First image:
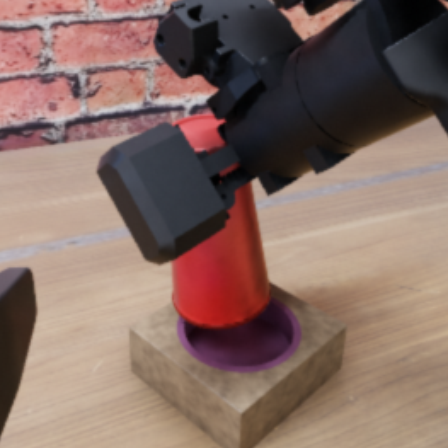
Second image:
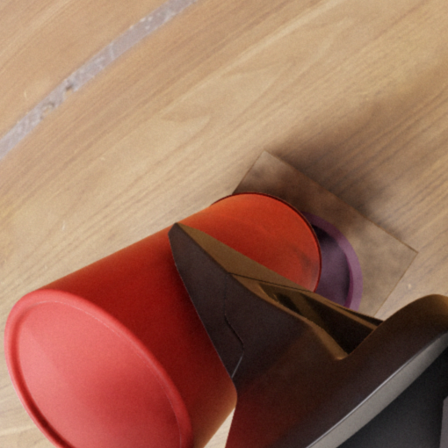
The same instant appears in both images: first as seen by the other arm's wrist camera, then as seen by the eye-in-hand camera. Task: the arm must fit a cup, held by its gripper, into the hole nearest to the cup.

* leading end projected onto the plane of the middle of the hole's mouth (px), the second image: [256, 257]
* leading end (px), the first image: [221, 293]
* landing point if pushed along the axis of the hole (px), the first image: [221, 309]
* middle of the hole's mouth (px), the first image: [238, 326]
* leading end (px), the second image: [252, 260]

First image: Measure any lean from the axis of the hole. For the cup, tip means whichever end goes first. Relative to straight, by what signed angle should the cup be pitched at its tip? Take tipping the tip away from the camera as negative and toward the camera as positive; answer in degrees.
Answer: +6°

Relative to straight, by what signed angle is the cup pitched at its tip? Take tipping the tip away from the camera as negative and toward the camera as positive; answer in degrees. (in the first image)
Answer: -6°
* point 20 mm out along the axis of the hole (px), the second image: [280, 294]
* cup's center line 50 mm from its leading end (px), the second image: [220, 289]
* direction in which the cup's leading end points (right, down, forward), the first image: [0.11, 0.87, 0.49]
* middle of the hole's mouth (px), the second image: [283, 287]

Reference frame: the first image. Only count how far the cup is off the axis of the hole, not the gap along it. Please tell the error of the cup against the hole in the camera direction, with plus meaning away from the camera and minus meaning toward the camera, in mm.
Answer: +18.9 mm

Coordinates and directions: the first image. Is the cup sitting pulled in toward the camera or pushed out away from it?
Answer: Pushed out away from the camera, 18.9 mm.

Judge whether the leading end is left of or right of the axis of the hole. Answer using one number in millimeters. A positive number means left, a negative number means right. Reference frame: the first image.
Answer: 13.7

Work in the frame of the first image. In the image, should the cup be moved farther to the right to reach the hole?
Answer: Yes
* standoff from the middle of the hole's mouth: 15.0 mm
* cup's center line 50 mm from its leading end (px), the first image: [215, 239]

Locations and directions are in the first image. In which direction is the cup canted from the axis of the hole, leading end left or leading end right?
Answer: right

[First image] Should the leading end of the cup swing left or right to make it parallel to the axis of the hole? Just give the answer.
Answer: left
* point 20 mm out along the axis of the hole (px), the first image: [239, 304]
